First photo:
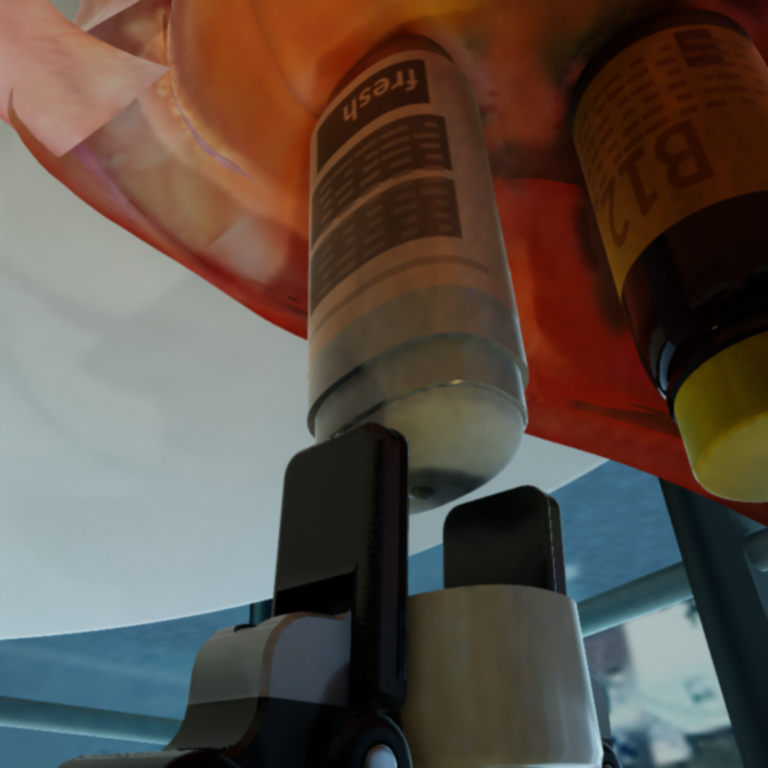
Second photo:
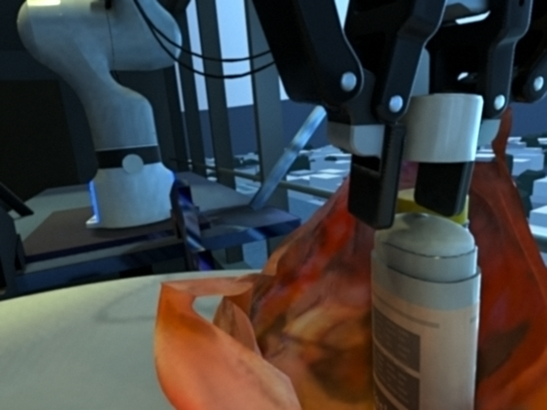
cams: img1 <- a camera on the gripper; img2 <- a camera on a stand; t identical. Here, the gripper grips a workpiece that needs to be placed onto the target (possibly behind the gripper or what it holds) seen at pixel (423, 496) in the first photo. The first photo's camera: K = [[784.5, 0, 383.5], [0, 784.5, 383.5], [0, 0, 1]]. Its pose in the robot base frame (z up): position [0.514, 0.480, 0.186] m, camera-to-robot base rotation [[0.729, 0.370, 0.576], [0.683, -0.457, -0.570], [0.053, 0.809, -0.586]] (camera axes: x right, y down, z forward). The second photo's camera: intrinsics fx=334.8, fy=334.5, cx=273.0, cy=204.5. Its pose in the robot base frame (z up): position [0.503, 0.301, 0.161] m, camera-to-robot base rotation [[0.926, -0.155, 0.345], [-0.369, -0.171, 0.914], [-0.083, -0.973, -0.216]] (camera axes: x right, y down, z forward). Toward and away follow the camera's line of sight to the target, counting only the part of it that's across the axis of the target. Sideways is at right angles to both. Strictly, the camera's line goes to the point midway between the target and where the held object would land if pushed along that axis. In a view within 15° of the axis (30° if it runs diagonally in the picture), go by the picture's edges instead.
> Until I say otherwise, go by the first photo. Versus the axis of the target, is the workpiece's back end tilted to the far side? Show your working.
Leading end at (431, 627)
10 mm back along its center line: (437, 699)
If it were straight, that would be at (437, 698)
The difference has a component of 1.6 px to the far side
At about 1.82 px/mm, that's 1.6 / 1.82 = 0.9 mm
Its back end leans asin(0.9 / 10) = 5° that way, so its leading end points to the near side
Answer: Yes
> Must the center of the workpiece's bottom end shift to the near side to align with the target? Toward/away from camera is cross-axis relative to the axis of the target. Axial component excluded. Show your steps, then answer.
The first photo: leading end at (431, 627), target at (423, 496)
The second photo: leading end at (411, 155), target at (421, 214)
Let g be the gap along the axis, d the offset away from the first photo's camera, and s the offset to the right in the first photo
s ≈ -0.6 mm
In the first photo it looks 19.4 mm out along the axis: 0.89 g + 0.46 d = 19.4
In the second photo it looks -3.7 mm across the axis (right is positive): 1.0 d - 0.05 s = -3.7
Solving: g = 23.7 mm, d = -3.7 mm
Answer: No
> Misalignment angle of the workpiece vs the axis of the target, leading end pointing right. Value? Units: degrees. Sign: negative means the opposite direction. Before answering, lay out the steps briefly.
Leading end at (431, 627)
10 mm back along its center line: (437, 699)
If it were straight, that would be at (437, 698)
The difference has a component of 0.0 px left
At about 7.08 px/mm, that's 0.0 / 7.08 = 0.0 mm
Its back end leans asin(0.0 / 10) = 0° that way
Answer: 0
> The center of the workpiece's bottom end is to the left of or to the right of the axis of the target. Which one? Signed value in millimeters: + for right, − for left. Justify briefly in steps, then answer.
Leading end at (431, 627), target at (423, 496)
Gap along the axis ≈ 23.8 mm
Pushed straight on, it lands at (418, 485)
Its miss has a component of 3.5 px left
Scale that way ≈ 5.96 px/mm
Offset = 3.5 / 5.96 = 0.6 mm
Answer: -0.6
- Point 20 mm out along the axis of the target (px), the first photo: (433, 611)
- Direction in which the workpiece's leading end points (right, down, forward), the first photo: [-0.06, -0.86, 0.51]
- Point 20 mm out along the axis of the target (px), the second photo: (421, 164)
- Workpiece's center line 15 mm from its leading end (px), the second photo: (415, 114)
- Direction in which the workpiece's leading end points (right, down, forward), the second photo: [0.00, 0.97, 0.25]
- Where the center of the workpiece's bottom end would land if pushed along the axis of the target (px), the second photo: (411, 215)
